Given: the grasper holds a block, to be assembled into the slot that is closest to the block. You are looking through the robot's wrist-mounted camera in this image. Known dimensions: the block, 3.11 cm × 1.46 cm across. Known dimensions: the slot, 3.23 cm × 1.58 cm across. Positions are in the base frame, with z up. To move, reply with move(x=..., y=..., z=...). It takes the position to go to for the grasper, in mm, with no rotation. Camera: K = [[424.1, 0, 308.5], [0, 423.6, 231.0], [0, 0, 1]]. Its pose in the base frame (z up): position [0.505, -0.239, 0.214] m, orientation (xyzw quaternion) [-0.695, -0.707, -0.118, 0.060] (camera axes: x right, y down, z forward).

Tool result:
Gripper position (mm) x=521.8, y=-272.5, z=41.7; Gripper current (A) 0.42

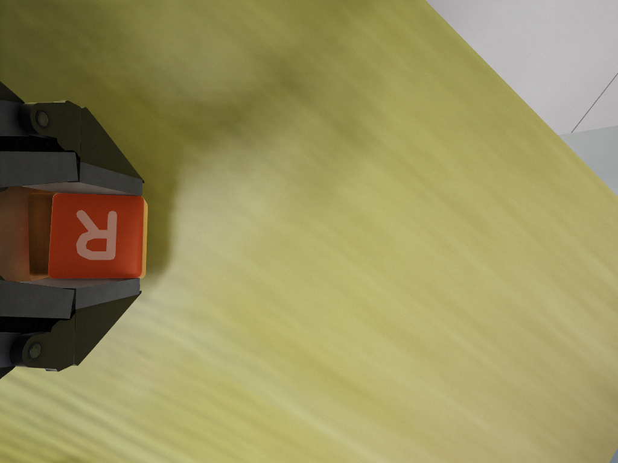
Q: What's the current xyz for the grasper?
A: x=521.8, y=-272.5, z=41.7

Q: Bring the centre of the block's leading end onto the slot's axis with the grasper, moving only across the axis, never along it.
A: move(x=521.9, y=-271.6, z=38.5)
